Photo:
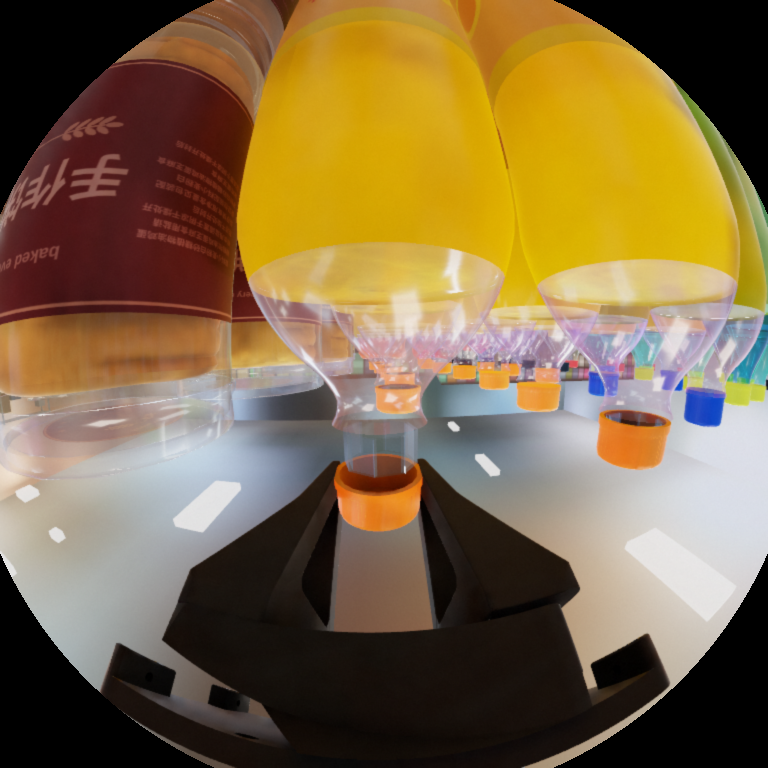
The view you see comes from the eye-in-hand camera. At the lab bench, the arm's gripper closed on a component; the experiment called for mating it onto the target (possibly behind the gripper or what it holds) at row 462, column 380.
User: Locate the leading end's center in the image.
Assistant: (378, 472)

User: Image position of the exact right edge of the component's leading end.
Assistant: (422, 470)

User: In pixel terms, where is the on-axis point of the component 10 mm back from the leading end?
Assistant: (378, 495)

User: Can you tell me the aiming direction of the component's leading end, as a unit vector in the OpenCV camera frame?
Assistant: [-0.02, -0.98, -0.19]

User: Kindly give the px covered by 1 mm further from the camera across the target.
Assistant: 1.1

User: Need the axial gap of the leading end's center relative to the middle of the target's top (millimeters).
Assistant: 2.8 mm

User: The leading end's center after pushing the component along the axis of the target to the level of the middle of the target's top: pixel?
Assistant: (378, 464)

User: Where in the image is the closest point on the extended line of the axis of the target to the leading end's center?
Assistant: (380, 469)

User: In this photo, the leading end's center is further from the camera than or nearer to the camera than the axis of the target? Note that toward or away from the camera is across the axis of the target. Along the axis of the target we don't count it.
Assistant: Nearer

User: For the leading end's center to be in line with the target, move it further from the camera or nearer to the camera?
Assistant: Further

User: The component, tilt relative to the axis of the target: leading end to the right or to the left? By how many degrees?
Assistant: 0°

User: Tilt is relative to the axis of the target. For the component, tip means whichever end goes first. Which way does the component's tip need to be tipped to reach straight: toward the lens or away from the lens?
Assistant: Away from the lens, by 4°.

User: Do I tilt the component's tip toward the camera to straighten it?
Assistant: No.
